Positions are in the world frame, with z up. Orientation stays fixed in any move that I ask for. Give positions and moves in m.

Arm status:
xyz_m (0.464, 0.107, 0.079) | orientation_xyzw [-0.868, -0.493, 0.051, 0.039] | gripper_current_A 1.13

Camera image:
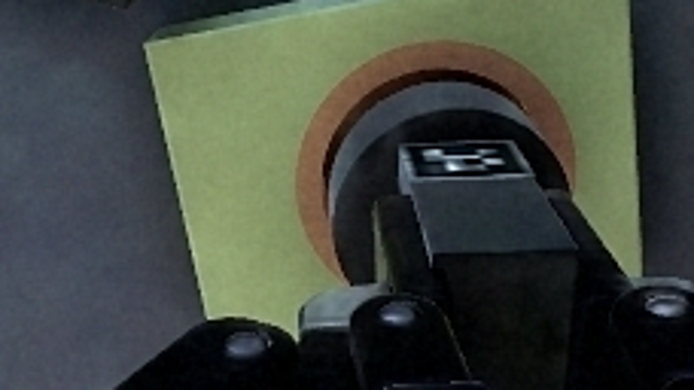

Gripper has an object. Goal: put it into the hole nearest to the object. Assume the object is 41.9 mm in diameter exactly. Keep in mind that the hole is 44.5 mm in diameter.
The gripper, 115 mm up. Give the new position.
(0.464, 0.107, 0.194)
